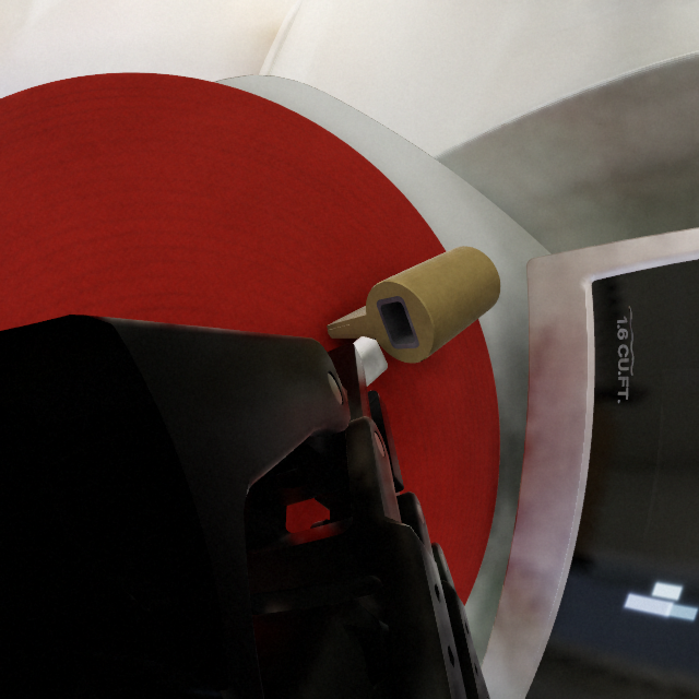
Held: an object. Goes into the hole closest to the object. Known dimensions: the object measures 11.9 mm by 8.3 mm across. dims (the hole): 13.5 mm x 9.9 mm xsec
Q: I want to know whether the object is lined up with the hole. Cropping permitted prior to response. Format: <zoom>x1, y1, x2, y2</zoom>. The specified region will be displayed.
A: <zoom>320, 270, 450, 400</zoom>
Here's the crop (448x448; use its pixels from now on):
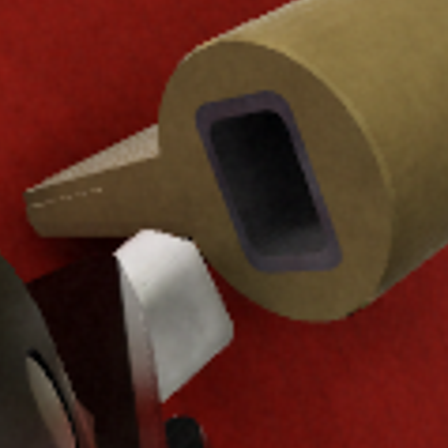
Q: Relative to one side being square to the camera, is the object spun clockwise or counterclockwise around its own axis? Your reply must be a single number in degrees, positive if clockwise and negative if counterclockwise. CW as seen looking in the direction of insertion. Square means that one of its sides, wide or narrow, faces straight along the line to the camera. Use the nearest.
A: 34
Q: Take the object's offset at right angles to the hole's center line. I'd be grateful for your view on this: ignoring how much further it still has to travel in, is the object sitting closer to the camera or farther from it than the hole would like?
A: farther
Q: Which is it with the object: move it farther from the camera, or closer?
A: Move it closer to the camera, 12.0 mm.
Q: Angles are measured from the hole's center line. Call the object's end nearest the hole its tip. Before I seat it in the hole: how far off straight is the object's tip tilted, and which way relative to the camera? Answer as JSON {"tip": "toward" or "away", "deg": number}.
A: {"tip": "toward", "deg": 12}
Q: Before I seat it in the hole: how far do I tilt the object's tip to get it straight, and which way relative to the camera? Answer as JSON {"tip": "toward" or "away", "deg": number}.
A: {"tip": "away", "deg": 12}
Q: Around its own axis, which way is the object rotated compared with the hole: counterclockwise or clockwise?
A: Clockwise
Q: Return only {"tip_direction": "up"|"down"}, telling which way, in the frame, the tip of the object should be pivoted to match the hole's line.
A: {"tip_direction": "down"}
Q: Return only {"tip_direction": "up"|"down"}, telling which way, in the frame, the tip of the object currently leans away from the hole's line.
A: {"tip_direction": "up"}
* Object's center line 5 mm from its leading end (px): [157, 311]
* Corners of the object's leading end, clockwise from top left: [143, 221], [198, 236], [244, 336], [190, 317]
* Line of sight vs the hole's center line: 49°
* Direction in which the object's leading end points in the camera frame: [0.72, -0.60, 0.36]
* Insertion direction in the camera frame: [0.72, -0.43, 0.54]
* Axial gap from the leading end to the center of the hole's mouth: 3.3 mm
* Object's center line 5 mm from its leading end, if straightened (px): [157, 302]
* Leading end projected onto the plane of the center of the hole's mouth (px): [217, 264]
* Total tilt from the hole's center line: 14°
